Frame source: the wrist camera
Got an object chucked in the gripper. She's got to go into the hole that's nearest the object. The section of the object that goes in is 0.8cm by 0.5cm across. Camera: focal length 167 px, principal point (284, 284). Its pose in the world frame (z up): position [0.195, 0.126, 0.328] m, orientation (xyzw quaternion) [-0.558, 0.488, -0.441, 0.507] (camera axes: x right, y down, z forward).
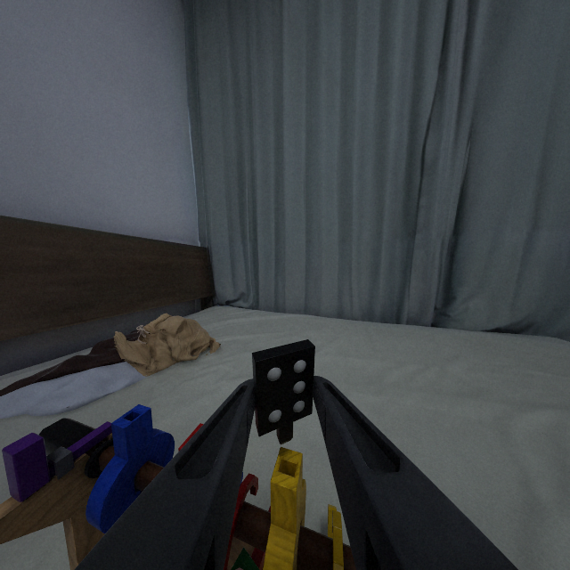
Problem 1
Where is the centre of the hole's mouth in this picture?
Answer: (287, 466)
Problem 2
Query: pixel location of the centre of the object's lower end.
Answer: (284, 440)
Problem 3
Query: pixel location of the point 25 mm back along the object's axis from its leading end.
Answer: (284, 403)
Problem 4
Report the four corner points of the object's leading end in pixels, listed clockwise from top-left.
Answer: (277, 438), (289, 433), (292, 441), (280, 446)
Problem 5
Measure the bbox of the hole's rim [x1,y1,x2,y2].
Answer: [277, 456, 297, 476]
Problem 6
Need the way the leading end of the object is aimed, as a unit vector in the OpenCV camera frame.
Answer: [0.00, 0.97, 0.23]
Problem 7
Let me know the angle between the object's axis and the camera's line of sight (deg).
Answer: 34°
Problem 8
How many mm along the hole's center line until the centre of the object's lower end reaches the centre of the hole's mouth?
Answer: 15.8 mm
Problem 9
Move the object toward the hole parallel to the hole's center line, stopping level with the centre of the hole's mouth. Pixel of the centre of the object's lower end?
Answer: (284, 465)
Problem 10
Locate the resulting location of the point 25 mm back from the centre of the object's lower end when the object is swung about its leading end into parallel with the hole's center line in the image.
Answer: (284, 398)
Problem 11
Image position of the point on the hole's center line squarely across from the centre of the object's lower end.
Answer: (287, 440)
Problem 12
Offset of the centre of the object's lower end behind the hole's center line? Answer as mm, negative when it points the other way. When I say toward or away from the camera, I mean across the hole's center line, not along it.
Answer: 0.4
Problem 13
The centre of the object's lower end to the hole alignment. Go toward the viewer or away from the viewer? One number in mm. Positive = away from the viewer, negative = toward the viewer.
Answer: -0.4
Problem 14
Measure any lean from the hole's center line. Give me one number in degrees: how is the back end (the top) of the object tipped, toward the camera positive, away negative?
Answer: +8°
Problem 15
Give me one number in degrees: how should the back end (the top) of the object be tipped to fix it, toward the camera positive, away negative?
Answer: -8°
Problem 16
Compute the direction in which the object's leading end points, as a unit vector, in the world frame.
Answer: [0.13, 0.02, -0.99]
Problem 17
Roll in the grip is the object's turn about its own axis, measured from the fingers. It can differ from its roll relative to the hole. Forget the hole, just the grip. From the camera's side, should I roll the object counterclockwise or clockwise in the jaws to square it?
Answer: clockwise
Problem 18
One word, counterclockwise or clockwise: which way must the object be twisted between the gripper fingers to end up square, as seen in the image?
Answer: clockwise
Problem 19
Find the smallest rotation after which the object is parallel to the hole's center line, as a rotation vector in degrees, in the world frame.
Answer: [-1, 8, 0]
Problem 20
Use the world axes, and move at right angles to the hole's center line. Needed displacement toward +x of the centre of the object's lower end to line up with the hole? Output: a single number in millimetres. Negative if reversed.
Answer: -0.2
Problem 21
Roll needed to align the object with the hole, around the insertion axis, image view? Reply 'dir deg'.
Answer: cw 38
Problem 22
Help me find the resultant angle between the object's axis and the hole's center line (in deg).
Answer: 8°
